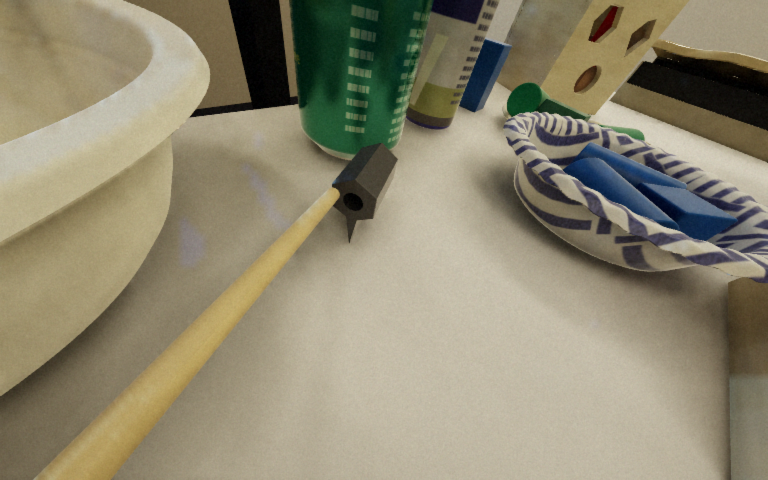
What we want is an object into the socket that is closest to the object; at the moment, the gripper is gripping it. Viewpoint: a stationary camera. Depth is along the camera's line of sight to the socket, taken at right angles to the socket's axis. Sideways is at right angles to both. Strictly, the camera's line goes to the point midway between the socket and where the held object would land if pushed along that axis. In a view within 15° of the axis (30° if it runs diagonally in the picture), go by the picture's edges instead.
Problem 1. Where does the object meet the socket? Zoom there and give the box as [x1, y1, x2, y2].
[280, 140, 390, 250]
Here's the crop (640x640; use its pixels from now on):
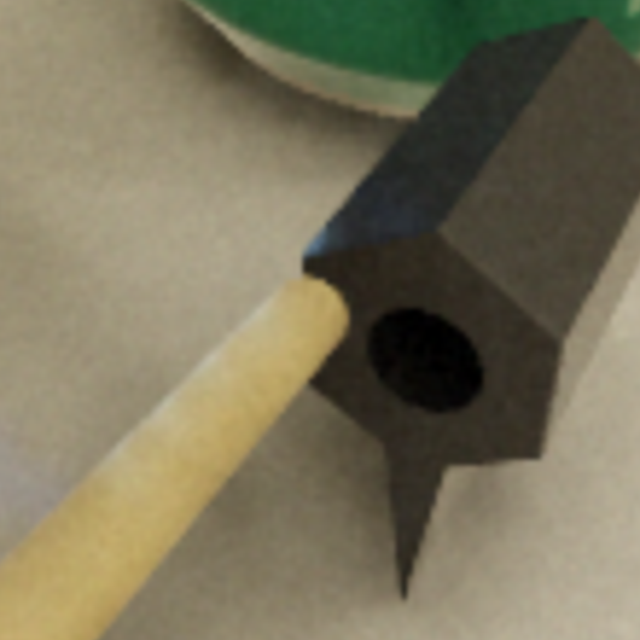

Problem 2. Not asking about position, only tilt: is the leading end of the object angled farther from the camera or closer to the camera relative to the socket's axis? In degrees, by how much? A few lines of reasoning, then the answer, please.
If it were straight, the object would be seen about 44° from end-on
It's seen about 27° from end-on
Its tail end leans 44 - 27 = 17° closer to the camera, so its leading end points farther from the camera
Answer: farther, 17°

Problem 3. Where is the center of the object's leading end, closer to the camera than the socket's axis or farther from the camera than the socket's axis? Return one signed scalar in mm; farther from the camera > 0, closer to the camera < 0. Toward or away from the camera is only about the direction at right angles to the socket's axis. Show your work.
Leading end at (312, 311), socket at (424, 362)
Gap along the axis ≈ 3.3 mm
Pushed straight in, it lands at (335, 281)
Its miss has a component of 12.1 px closer to the camera
Scale that way ≈ 11.96 px/mm
Offset = 12.1 / 11.96 = 1.0 mm
Answer: -1.0
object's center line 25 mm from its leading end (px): (131, 511)
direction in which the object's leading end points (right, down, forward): [0.12, -0.52, 0.85]
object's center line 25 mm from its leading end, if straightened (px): (80, 608)
